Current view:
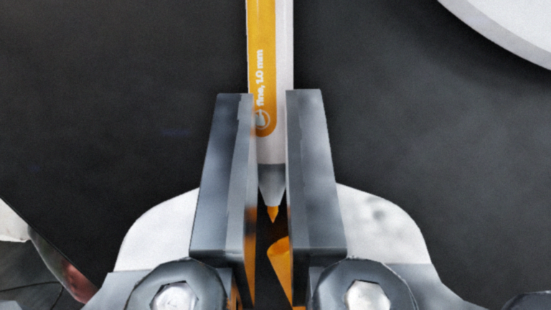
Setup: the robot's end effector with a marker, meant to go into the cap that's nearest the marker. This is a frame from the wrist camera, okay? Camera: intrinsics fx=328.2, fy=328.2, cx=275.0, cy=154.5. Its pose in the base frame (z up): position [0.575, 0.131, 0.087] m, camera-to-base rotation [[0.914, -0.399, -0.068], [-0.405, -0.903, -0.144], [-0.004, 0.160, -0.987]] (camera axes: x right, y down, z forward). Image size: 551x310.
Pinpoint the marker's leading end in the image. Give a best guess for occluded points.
(272, 223)
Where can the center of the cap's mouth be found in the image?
(284, 245)
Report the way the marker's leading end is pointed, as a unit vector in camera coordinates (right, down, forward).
[0.02, 0.99, 0.17]
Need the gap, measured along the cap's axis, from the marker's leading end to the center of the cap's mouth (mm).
7.8 mm
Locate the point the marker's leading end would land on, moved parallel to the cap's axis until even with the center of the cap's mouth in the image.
(285, 250)
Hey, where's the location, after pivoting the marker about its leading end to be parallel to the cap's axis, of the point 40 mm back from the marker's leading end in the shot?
(202, 72)
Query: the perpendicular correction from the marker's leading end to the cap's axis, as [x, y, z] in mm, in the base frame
[-0.2, 0.0, -3.3]
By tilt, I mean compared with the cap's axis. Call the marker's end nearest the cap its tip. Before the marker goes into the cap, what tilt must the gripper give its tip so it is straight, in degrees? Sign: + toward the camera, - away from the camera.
+4°
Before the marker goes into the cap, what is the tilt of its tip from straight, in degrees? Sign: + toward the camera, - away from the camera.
-4°
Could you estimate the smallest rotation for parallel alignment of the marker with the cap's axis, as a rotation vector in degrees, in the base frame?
[0, 0, 23]
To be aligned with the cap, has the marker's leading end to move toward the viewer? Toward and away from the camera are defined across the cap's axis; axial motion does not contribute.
No
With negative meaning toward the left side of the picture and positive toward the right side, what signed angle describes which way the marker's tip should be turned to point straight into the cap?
+23°
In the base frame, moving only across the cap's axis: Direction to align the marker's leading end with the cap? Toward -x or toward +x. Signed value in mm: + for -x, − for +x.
0.2
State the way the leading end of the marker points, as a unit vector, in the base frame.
[-0.39, -0.92, -0.01]
